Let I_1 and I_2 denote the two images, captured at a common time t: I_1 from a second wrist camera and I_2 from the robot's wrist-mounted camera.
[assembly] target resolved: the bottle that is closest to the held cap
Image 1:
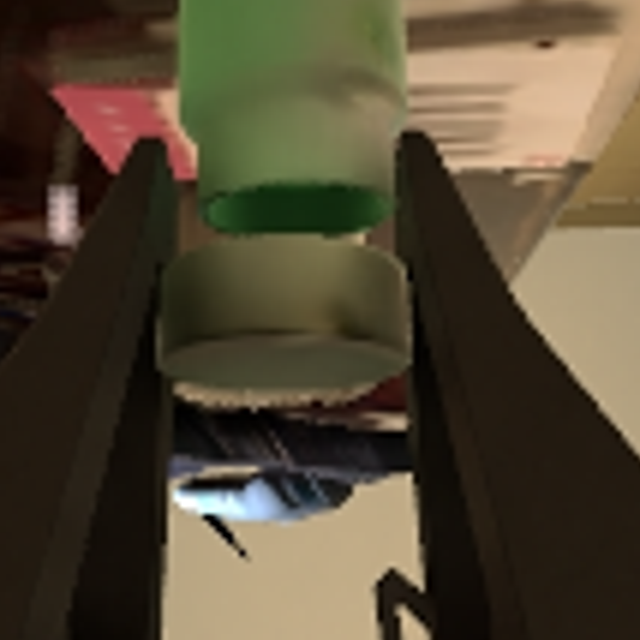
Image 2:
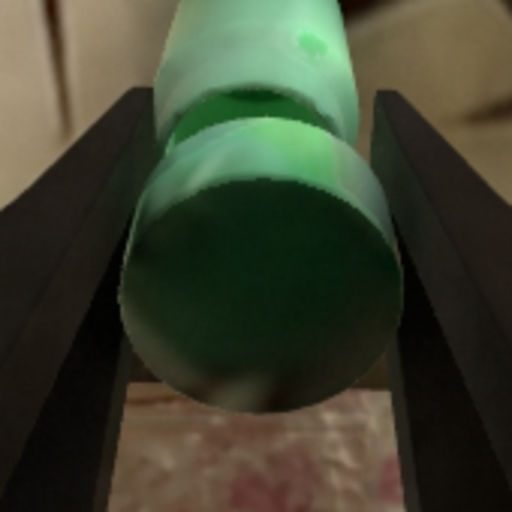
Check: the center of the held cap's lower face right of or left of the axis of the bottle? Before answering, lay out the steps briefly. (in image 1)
Leading end at (284, 278), bottle at (296, 214)
Gap along the axis ≈ 8.6 mm
Pushed straight on, it lands at (283, 211)
Its miss has a component of 13.2 px left
Scale that way ≈ 8.06 px/mm
Offset = 13.2 / 8.06 = 1.6 mm
Answer: Left

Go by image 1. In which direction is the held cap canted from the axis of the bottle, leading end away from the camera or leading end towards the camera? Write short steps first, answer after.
If it were straight, the held cap would be seen about 75° from end-on
It's seen about 71° from end-on
Its back end leans 75 - 71 = 4° towards the camera, so its leading end points away from the camera
Answer: Away

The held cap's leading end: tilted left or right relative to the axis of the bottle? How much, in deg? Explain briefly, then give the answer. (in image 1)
Leading end at (284, 278)
10 mm back along its center line: (285, 359)
If it were straight, that would be at (286, 360)
The difference has a component of 1.2 px left
At about 8.55 px/mm, that's 1.2 / 8.55 = 0.1 mm
Its back end leans asin(0.1 / 10) = 1° that way, so its leading end points right
Answer: Right, 1 degree

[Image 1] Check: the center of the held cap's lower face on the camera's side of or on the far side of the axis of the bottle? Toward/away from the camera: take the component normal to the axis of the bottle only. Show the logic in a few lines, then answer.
Image 1: leading end at (284, 278), bottle at (296, 214)
Image 2: leading end at (262, 227), bottle at (250, 172)
Let g be the gap along the axis, d the offset away from image 1's camera, and s the offset to the right in image 1
s ≈ -1.6 mm
In image 1 it looks 7.6 mm out along the axis: 0.95 g + 0.32 d = 7.6
In image 2 it looks 5.8 mm out along the axis: 0.53 g - 0.85 d = 5.8
Solving: g = 8.5 mm, d = -1.5 mm
Answer: Camera's side
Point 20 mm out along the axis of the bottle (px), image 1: (300, 374)
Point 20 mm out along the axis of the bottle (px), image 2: (245, 285)
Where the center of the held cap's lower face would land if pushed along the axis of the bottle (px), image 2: (263, 184)
